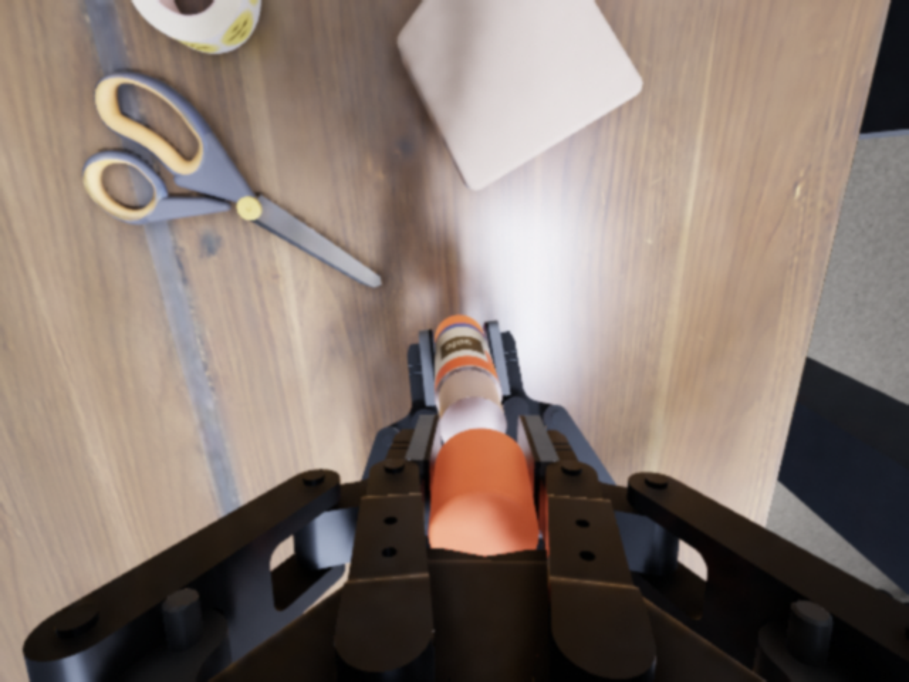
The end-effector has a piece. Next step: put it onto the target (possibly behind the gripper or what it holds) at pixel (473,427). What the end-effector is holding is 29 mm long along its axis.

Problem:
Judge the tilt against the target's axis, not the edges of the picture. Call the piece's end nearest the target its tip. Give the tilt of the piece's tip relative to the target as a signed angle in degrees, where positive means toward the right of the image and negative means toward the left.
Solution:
+4°
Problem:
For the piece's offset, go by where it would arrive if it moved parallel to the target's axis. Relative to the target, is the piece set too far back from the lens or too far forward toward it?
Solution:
Too far forward toward the lens, 2.2 mm.
